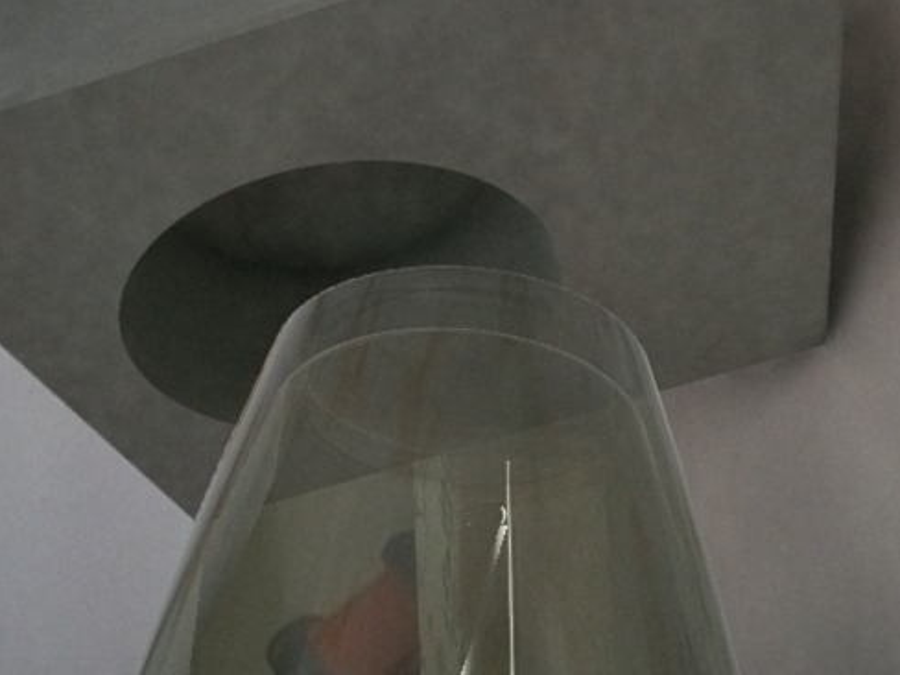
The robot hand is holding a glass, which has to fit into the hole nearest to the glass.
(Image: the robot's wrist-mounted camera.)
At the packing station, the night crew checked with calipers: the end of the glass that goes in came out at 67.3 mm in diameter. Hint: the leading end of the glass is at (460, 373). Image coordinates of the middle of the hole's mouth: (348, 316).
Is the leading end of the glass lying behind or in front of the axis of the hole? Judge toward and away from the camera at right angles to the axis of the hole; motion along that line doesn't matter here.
in front
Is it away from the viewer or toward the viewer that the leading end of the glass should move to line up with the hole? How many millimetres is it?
5.3 mm away
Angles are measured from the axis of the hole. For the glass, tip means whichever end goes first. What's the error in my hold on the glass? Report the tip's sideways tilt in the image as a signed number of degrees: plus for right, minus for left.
13.7°
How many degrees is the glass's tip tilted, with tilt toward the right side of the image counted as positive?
13.7°
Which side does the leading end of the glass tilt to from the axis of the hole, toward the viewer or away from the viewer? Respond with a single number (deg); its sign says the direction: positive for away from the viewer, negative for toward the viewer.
-0.9
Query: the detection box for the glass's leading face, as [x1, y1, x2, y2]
[276, 260, 649, 459]
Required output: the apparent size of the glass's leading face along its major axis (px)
375
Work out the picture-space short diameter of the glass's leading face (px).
199
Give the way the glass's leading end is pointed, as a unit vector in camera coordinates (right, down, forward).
[0.07, -0.72, 0.69]
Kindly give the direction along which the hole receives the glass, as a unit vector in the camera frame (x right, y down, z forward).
[-0.16, -0.69, 0.71]
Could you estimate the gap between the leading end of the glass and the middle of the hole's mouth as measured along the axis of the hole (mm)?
17.4
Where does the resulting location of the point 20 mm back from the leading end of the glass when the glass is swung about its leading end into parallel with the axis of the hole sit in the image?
(487, 504)
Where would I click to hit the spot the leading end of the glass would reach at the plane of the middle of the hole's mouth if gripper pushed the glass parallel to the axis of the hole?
(440, 280)
